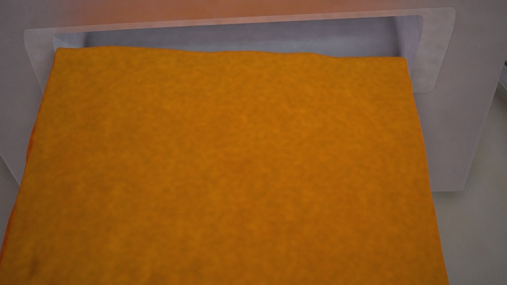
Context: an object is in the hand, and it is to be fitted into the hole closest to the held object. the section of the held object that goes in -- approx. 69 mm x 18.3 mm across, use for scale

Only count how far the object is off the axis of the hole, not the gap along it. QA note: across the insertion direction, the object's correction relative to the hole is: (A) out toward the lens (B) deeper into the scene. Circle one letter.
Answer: A
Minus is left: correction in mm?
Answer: 1.4 mm
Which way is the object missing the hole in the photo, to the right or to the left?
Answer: It's missing it to the left.
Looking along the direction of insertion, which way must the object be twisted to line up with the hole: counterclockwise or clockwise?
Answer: counterclockwise
